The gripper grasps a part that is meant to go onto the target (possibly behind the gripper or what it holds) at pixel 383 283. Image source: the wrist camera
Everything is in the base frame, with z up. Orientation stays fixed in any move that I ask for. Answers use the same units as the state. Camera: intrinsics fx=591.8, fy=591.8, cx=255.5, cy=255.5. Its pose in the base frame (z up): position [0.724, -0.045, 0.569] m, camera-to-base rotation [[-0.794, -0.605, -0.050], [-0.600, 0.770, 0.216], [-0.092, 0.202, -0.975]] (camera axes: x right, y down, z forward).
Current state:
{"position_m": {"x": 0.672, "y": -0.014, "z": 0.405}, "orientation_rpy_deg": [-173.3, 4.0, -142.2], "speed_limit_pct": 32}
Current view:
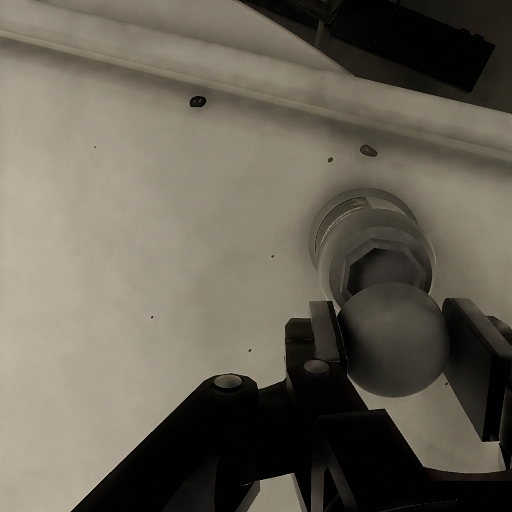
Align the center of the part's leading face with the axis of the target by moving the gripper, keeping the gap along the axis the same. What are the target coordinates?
{"x": 0.680, "y": -0.023, "z": 0.405}
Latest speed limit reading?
32%
